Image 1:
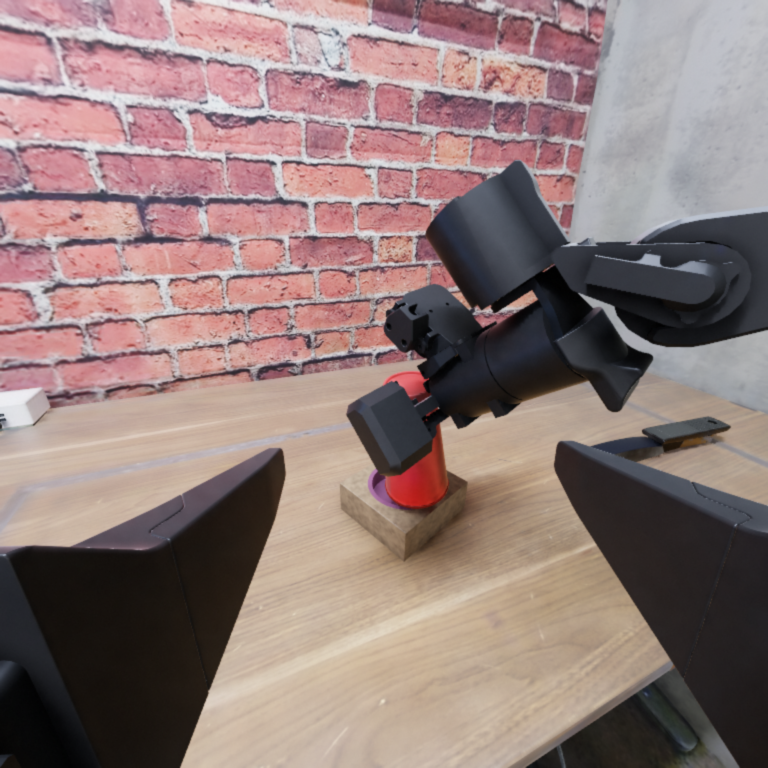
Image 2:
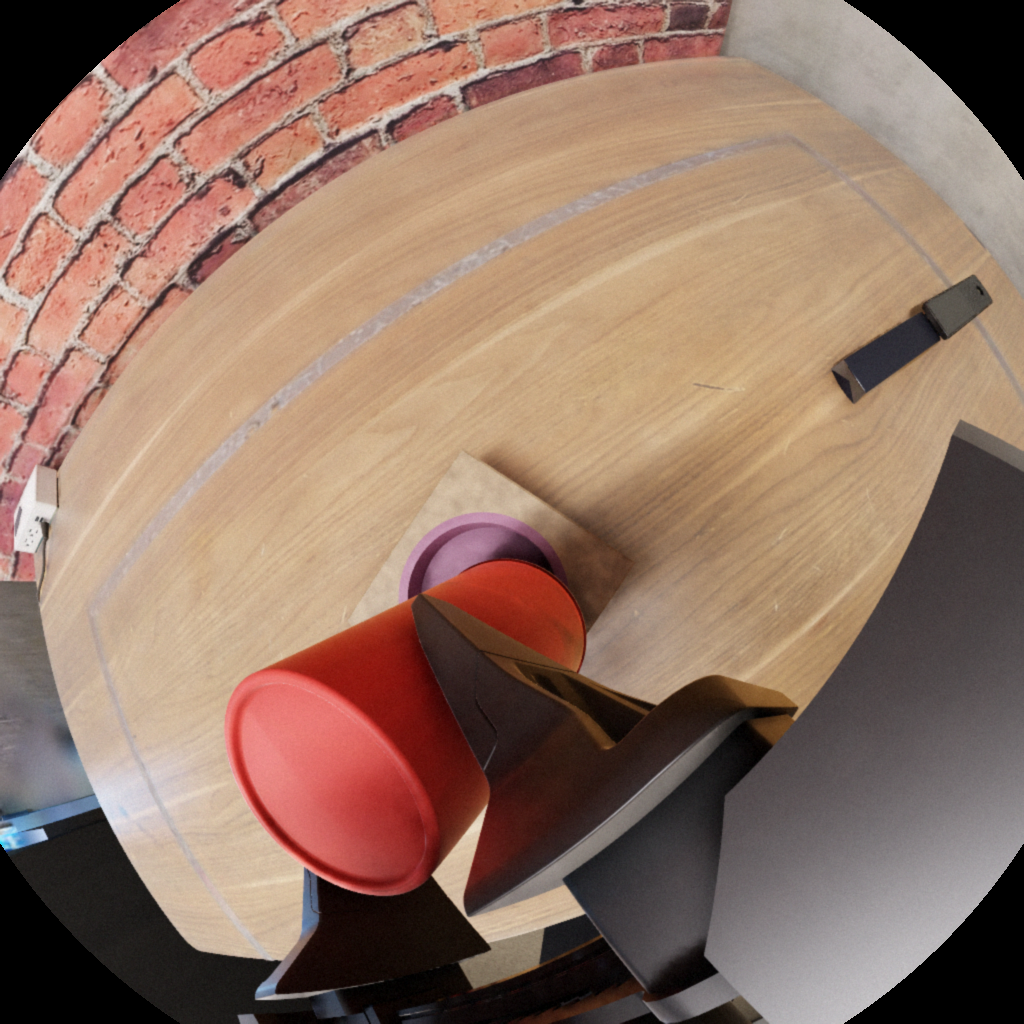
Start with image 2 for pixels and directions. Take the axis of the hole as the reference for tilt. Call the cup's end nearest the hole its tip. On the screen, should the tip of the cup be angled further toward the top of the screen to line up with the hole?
No
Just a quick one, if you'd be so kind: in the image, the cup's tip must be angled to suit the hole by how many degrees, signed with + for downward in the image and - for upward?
+6.5°
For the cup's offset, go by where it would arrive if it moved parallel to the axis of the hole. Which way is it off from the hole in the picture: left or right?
Right
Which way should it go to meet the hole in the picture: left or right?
Left
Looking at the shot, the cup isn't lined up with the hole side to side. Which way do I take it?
Left
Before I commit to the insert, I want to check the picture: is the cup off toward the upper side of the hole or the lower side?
It's off toward the lower side in the picture.
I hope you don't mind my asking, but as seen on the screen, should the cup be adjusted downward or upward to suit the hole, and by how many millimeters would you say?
Upward, 16.7 mm
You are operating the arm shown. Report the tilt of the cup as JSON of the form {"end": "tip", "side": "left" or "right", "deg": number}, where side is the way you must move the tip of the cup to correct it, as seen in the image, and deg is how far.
{"end": "tip", "side": "left", "deg": 6.0}
